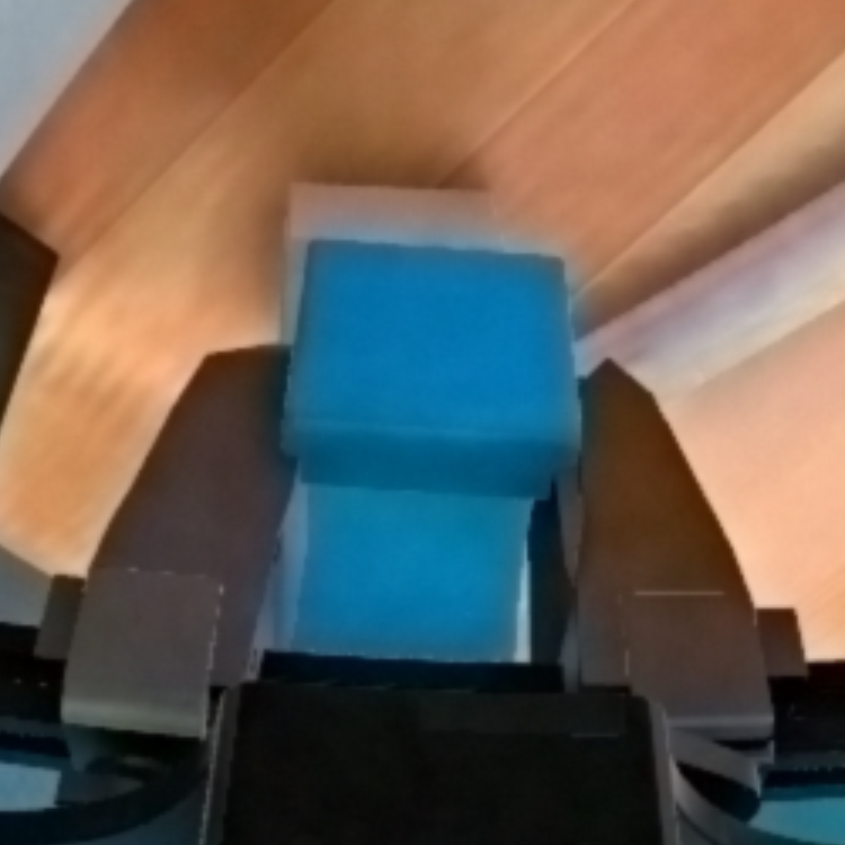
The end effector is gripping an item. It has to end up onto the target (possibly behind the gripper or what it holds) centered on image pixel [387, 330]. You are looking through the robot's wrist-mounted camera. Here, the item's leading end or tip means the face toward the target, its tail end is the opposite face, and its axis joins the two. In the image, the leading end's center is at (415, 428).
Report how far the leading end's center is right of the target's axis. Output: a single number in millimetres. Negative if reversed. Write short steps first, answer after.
Leading end at (415, 428), target at (387, 330)
Gap along the axis ≈ 23.2 mm
Pushed straight on, it lands at (402, 318)
Its miss has a component of 16.3 px right
Scale that way ≈ 7.25 px/mm
Offset = 16.3 / 7.25 = 2.2 mm
Final answer: 2.2

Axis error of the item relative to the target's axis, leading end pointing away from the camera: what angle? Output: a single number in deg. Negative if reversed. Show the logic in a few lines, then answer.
Leading end at (415, 428)
20 mm back along its center line: (411, 551)
If it were straight, that would be at (428, 540)
The difference has a component of 9.7 px away from the camera
At about 6.02 px/mm, that's 9.7 / 6.02 = 1.6 mm
Its tail end leans asin(1.6 / 20) = 5° that way, so its leading end points towards the camera
Final answer: -5

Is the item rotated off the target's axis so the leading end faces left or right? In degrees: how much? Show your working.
Leading end at (415, 428)
20 mm back along its center line: (411, 551)
If it were straight, that would be at (428, 540)
The difference has a component of 17.9 px left
At about 8.83 px/mm, that's 17.9 / 8.83 = 2.0 mm
Its tail end leans asin(2.0 / 20) = 6° that way, so its leading end points right
Final answer: Right, 6°

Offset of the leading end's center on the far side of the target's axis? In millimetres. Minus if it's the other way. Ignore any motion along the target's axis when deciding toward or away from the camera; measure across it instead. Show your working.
Leading end at (415, 428), target at (387, 330)
Gap along the axis ≈ 23.2 mm
Pushed straight on, it lands at (402, 318)
Its miss has a component of 9.6 px towards the camera
Scale that way ≈ 5.77 px/mm
Offset = 9.6 / 5.77 = 1.7 mm
Final answer: -1.7

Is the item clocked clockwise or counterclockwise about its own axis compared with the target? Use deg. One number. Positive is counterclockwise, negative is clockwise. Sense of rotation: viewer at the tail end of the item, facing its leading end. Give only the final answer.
0
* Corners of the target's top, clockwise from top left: (285, 236), (504, 241), (481, 413), (278, 409)
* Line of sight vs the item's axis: 46°
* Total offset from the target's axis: 2.8 mm
